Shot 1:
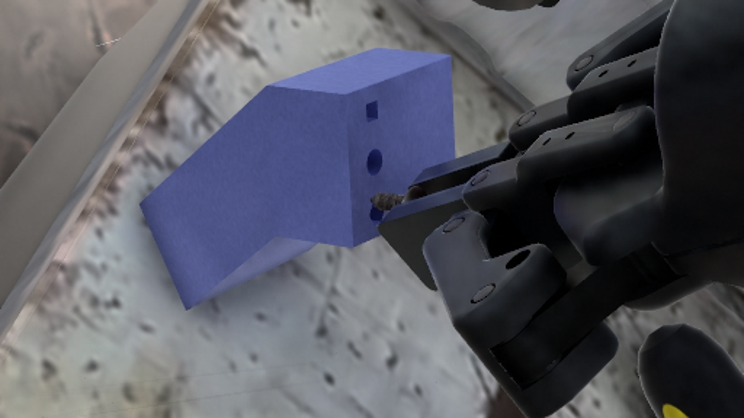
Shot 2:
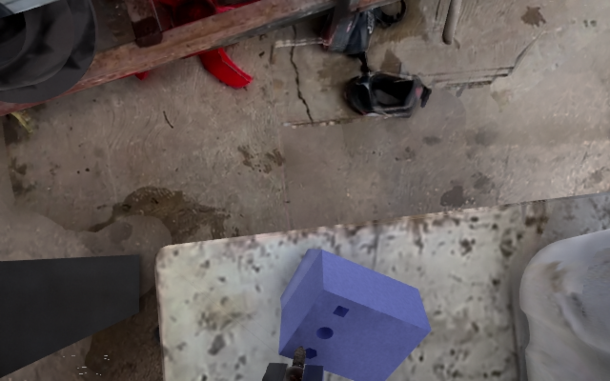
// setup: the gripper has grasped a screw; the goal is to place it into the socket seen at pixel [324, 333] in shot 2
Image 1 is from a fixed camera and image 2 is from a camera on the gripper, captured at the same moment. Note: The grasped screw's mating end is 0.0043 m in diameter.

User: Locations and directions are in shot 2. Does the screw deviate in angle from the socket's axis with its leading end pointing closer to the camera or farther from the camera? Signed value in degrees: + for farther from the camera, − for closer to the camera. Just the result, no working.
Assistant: +6.9
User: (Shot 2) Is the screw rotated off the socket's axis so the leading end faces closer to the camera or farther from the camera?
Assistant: Farther
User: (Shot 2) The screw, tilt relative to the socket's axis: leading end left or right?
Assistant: Right
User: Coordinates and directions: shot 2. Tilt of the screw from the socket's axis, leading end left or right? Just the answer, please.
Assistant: Right
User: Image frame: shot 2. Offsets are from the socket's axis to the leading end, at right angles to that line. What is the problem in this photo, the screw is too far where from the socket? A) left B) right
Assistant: A
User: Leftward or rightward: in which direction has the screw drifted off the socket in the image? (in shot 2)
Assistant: Leftward
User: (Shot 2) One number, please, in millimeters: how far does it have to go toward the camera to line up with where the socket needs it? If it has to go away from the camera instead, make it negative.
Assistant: +3.7 mm
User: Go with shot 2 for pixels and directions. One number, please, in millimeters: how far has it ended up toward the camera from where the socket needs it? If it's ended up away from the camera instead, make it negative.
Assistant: -3.7 mm
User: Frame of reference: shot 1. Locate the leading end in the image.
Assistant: [371, 199]
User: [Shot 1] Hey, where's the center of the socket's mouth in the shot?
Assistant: [374, 162]
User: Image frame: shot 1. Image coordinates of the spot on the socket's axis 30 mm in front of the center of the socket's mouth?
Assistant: [479, 176]
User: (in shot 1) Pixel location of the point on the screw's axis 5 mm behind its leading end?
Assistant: [386, 201]
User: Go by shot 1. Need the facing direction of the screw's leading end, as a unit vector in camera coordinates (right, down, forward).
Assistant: [-0.71, -0.10, 0.69]
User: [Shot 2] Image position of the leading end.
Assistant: [301, 346]
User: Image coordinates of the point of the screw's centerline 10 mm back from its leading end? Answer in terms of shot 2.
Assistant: [297, 367]
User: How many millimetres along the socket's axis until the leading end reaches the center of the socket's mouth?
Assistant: 3.1 mm
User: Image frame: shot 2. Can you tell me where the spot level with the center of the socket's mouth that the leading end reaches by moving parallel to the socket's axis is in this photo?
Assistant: [301, 340]
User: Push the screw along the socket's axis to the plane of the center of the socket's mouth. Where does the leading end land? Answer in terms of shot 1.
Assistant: [361, 198]
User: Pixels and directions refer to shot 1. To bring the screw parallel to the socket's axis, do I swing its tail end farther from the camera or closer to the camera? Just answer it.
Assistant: Farther
